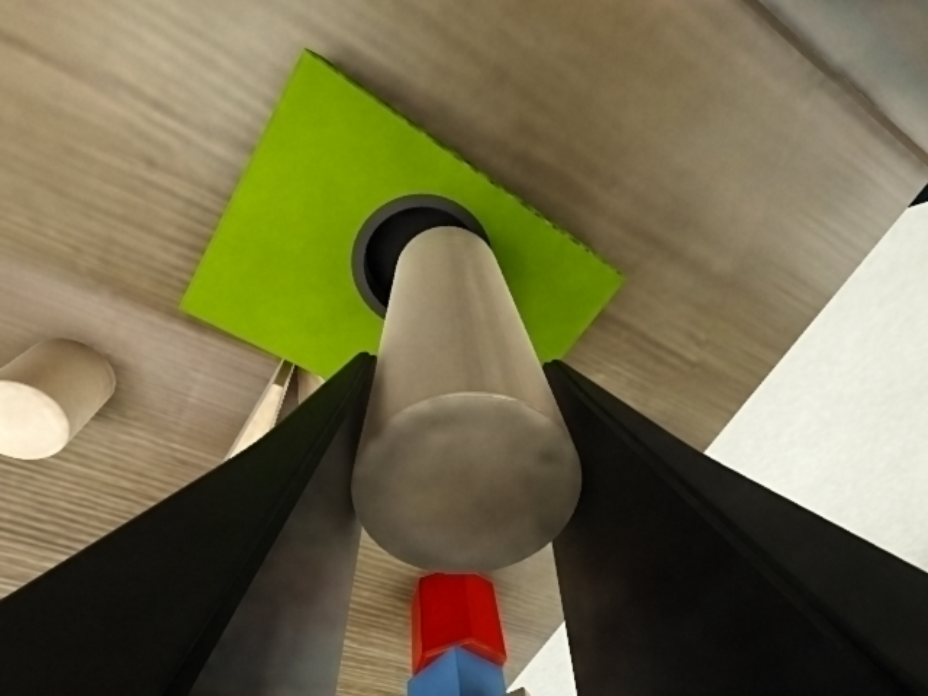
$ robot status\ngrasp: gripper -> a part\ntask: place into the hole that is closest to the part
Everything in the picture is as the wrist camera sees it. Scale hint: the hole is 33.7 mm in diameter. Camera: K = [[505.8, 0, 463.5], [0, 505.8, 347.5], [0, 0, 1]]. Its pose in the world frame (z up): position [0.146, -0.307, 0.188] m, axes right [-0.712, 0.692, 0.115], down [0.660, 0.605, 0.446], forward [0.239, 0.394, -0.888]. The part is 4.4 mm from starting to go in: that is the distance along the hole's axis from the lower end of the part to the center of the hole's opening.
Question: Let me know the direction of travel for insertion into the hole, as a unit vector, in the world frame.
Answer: [0.00, 0.00, -1.00]
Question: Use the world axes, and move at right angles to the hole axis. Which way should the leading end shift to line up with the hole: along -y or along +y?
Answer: -y
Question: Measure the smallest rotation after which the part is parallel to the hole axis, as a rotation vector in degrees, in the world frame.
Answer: [-3, -2, 0]
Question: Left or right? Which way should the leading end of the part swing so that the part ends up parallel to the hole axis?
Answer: left
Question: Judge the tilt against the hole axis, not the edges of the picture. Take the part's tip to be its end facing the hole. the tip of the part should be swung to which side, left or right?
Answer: left
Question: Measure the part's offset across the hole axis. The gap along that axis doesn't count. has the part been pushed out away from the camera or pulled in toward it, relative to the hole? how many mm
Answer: pushed out away from the camera, 3.2 mm
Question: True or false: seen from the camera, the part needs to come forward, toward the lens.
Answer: True
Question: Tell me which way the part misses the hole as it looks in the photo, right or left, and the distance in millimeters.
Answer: Right, 6.1 millimeters
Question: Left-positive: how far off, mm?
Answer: -6.1 mm
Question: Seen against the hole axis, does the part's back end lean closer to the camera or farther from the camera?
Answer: closer
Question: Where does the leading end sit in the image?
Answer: (447,277)
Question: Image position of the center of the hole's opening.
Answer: (423,266)
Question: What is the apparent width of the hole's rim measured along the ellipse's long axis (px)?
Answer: 117 px
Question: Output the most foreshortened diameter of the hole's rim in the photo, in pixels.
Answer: 113 px
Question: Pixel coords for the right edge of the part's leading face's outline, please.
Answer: (497,267)
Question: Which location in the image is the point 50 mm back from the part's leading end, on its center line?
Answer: (454,356)
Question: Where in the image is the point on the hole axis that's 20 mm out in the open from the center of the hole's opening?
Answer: (426,290)
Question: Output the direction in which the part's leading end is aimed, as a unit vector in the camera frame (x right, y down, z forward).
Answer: [-0.06, -0.43, 0.90]
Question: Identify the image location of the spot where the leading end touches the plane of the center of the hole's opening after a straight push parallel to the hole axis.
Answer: (446,272)
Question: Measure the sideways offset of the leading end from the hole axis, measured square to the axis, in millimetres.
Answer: 6.9 mm
